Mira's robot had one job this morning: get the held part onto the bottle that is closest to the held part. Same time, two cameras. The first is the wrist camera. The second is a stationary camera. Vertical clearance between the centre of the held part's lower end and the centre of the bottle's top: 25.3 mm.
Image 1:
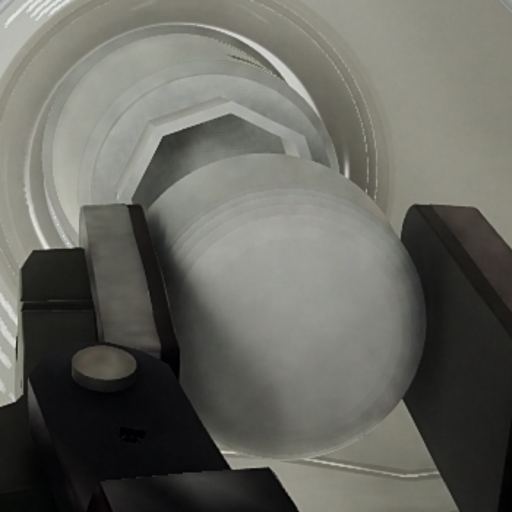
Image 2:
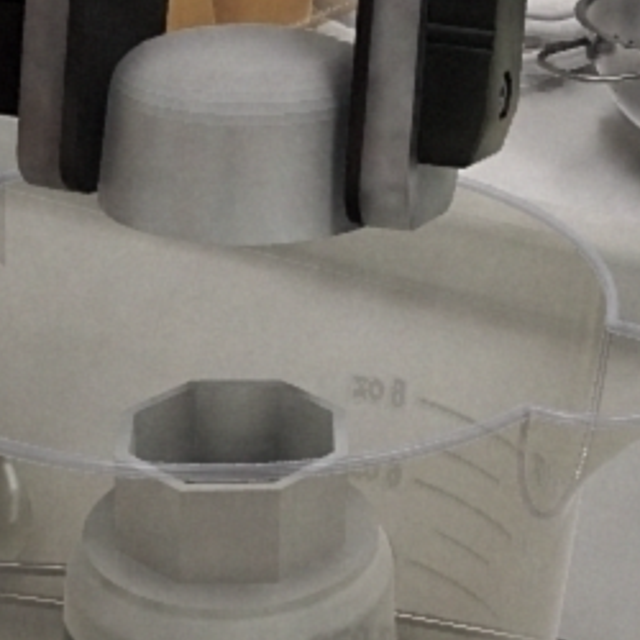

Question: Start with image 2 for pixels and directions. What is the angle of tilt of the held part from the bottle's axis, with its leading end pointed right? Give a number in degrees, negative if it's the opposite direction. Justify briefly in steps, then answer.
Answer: Leading end at (250, 193)
10 mm back along its center line: (250, 104)
If it were straight, that would be at (252, 106)
The difference has a component of 1.6 px left
At about 9.53 px/mm, that's 1.6 / 9.53 = 0.2 mm
Its tail end leans asin(0.2 / 10) = 1° that way, so its leading end points right
=> +1
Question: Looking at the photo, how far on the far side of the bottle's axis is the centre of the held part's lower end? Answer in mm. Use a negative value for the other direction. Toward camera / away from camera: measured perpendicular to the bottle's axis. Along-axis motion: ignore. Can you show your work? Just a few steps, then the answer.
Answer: Leading end at (250, 193), bottle at (233, 432)
Gap along the axis ≈ 25.3 mm
Pushed straight on, it lands at (247, 401)
Its miss has a component of 30.1 px away from the camera
Scale that way ≈ 4.32 px/mm
Offset = 30.1 / 4.32 = 7.0 mm
=> +7.0
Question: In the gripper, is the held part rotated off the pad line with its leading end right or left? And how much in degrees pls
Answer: 0°
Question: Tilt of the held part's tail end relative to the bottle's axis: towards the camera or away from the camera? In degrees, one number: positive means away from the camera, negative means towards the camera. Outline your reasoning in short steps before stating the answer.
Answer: Leading end at (250, 193)
10 mm back along its center line: (250, 104)
If it were straight, that would be at (252, 106)
The difference has a component of 1.7 px away from the camera
At about 3.09 px/mm, that's 1.7 / 3.09 = 0.6 mm
Its tail end leans asin(0.6 / 10) = 3° that way, so its leading end points towards the camera
=> +3
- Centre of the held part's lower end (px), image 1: (261, 296)
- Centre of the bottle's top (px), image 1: (223, 205)
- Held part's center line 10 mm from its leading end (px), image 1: (279, 318)
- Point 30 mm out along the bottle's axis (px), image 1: (259, 240)
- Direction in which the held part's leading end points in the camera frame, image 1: [0.03, -0.13, 0.99]
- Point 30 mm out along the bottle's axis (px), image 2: (237, 176)
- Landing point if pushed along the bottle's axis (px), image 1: (231, 259)
